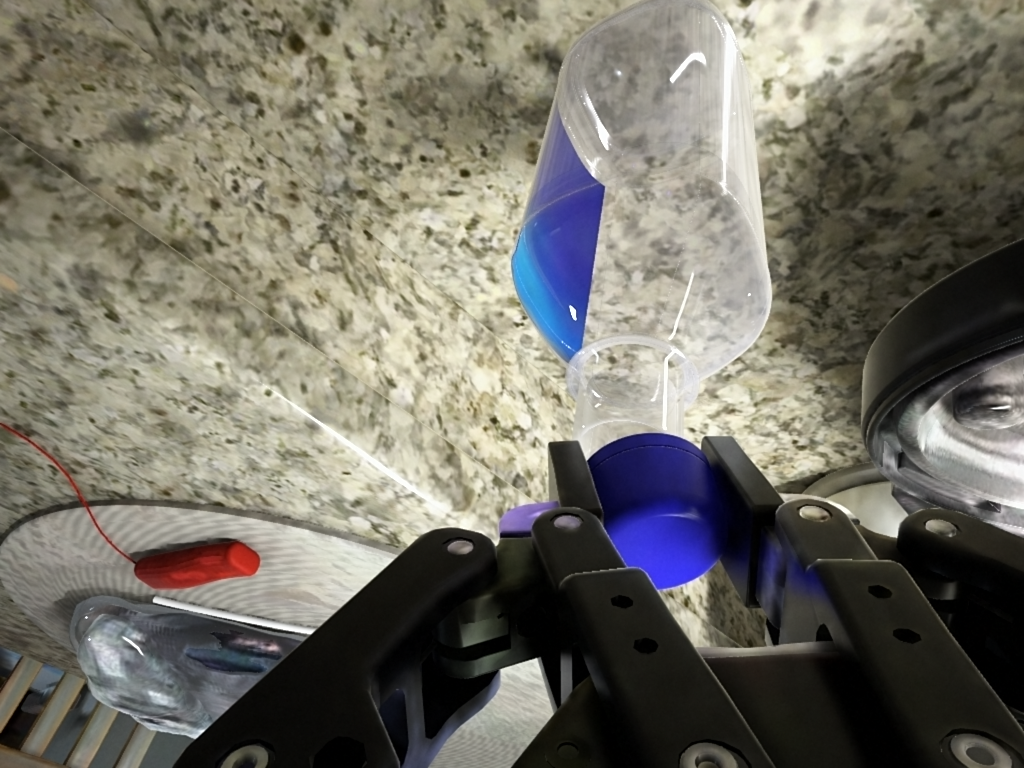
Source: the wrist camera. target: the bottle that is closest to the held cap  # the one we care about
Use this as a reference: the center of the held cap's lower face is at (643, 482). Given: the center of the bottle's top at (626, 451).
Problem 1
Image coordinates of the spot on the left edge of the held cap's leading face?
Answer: (575, 486)
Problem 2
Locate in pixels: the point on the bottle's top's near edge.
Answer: (628, 415)
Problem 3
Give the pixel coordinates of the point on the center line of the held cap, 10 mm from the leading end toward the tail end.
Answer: (651, 516)
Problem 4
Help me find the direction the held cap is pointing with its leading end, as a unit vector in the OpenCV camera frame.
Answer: [-0.03, -0.61, 0.79]
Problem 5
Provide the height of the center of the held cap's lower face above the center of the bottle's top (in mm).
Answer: 6.2
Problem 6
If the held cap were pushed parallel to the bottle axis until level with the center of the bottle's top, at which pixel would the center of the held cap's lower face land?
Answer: (644, 459)
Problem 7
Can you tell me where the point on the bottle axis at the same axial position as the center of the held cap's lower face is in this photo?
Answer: (624, 473)
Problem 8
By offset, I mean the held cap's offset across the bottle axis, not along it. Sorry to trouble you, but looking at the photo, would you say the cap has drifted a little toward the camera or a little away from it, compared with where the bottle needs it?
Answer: away
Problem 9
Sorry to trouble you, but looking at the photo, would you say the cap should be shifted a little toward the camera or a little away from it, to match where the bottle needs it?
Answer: toward
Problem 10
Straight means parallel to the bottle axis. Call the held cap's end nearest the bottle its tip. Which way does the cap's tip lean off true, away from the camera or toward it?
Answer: Away
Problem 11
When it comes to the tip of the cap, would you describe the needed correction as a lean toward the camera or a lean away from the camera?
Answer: Toward
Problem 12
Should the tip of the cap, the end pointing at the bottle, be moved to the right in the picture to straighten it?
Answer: Yes
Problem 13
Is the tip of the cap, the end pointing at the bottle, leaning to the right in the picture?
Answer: No
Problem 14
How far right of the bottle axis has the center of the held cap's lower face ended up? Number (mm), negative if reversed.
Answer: 4.2
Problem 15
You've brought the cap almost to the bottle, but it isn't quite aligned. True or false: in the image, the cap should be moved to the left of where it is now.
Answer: True
